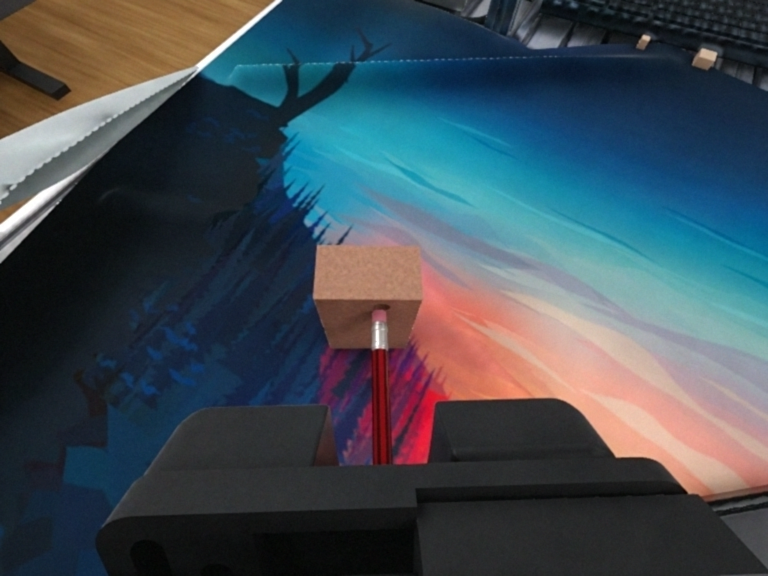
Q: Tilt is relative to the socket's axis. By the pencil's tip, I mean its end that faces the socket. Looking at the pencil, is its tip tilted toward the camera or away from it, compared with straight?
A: away
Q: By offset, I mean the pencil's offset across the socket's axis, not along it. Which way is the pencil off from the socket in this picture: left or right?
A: left
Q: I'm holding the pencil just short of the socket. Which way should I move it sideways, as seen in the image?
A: Right.
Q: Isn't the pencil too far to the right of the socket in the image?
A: No
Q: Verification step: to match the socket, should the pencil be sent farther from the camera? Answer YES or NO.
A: NO
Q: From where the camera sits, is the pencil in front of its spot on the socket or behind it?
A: behind
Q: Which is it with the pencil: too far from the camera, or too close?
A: Too far from the camera, 4.8 mm.
